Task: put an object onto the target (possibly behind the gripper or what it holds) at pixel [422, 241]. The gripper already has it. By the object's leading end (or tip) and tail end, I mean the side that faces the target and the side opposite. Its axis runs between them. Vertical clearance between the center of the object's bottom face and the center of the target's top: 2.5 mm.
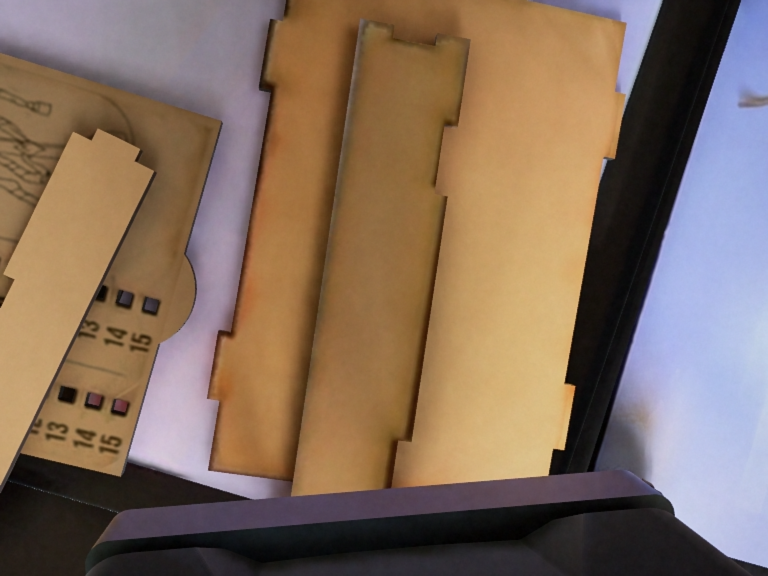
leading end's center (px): [368, 318]
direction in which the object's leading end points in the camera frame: [-0.09, -0.02, 1.00]
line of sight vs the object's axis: 5 degrees
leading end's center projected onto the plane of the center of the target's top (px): [367, 317]
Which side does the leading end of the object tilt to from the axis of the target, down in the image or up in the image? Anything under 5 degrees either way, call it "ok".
ok
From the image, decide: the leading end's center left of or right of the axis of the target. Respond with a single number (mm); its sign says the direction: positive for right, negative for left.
-13
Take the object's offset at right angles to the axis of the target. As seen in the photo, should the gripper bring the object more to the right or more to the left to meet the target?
It should bring it more to the right.
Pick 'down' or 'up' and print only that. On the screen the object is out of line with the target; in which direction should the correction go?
up
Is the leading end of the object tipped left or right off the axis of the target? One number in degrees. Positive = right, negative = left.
1
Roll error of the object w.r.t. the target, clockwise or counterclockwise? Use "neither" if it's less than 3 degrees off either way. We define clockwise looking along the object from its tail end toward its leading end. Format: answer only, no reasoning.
neither
